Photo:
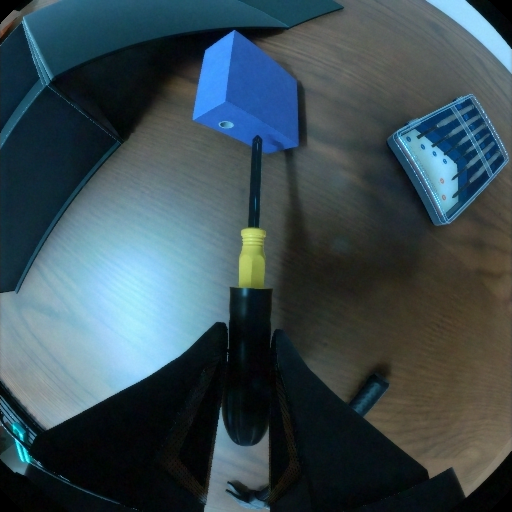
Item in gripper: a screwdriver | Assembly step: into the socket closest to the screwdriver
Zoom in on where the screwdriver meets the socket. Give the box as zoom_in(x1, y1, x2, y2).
zoom_in(210, 110, 330, 230)
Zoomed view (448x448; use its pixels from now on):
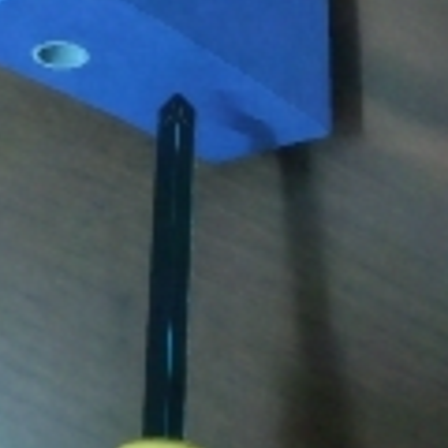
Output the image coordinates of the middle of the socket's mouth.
x=60, y=55
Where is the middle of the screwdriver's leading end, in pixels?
x=177, y=95
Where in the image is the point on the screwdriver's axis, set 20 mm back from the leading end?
x=172, y=230
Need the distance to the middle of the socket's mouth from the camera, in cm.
12.1 cm
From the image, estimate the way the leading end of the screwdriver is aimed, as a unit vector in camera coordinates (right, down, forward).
[0.04, -0.99, 0.10]
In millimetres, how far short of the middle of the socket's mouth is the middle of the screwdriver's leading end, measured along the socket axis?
4.9 mm
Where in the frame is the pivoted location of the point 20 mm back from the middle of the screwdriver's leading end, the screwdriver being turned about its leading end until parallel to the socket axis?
x=172, y=238
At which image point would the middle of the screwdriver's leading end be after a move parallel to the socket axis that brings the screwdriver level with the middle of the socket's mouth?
x=179, y=63
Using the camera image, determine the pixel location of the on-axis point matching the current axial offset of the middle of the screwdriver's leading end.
x=57, y=88
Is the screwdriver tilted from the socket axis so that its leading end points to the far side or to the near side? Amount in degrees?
8° to the far side
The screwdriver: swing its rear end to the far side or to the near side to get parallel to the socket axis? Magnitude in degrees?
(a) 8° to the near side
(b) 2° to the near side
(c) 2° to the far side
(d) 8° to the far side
d
